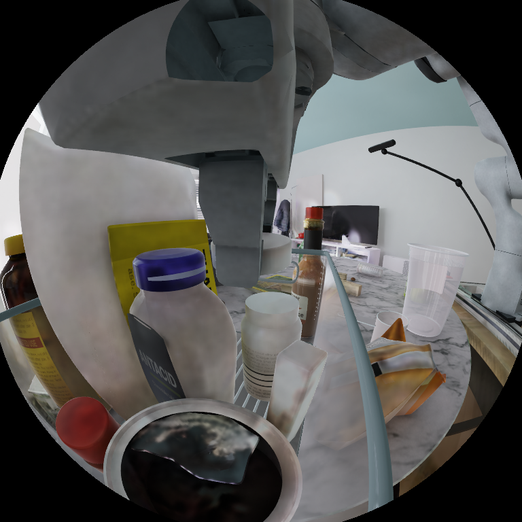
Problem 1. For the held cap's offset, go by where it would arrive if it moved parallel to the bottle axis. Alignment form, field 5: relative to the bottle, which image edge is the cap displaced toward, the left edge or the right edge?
Left edge
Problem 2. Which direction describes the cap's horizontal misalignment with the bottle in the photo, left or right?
Left
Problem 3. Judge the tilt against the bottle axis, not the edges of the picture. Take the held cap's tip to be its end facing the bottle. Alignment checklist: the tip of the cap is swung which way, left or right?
right
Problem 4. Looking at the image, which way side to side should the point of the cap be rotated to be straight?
Left
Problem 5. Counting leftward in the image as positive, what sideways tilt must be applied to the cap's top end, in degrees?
-2°
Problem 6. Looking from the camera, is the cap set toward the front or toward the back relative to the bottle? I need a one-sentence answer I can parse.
It is set toward the front.
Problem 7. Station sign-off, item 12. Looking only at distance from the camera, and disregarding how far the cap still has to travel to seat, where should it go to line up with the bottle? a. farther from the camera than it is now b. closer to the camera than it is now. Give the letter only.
a
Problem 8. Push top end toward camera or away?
away
